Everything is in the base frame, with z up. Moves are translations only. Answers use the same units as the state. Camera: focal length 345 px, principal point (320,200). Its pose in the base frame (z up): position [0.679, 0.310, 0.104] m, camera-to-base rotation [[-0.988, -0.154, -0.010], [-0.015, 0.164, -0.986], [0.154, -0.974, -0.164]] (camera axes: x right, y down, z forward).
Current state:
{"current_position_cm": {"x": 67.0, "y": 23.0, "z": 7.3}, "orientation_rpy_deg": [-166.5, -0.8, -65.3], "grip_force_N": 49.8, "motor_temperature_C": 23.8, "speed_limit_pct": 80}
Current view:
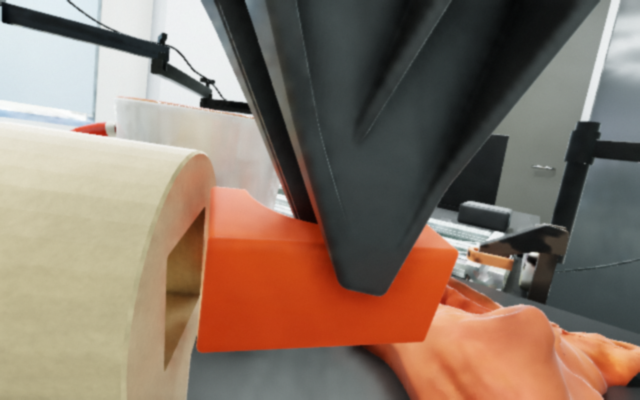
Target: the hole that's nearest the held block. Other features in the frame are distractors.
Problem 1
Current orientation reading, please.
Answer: [-166.5, -0.8, -65.3]
